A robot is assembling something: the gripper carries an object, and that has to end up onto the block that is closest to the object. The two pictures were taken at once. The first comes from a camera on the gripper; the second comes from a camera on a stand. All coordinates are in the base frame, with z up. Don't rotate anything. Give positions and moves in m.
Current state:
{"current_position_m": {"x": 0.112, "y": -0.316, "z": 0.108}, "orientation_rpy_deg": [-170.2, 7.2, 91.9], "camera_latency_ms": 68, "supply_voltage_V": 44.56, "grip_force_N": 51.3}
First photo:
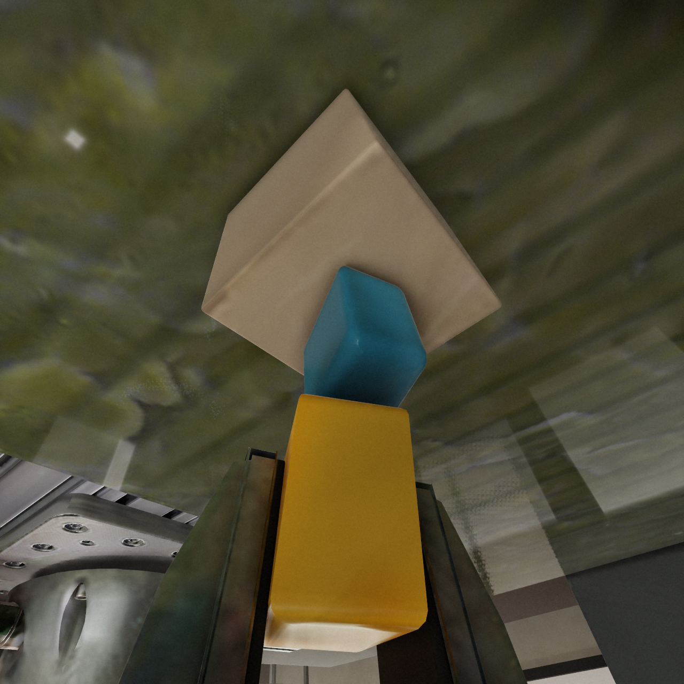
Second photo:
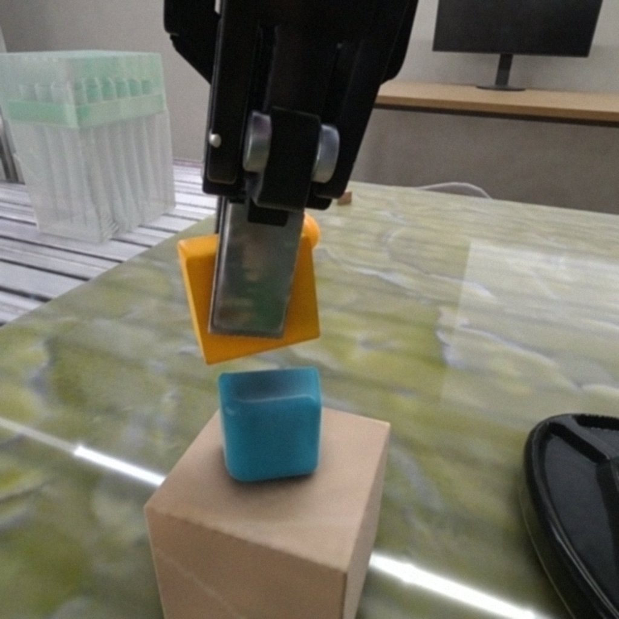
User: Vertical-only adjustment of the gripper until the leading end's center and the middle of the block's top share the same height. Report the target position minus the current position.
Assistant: {"x": 0.000, "y": 0.000, "z": -0.011}
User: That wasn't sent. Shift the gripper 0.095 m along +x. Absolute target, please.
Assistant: {"x": 0.207, "y": -0.316, "z": 0.108}
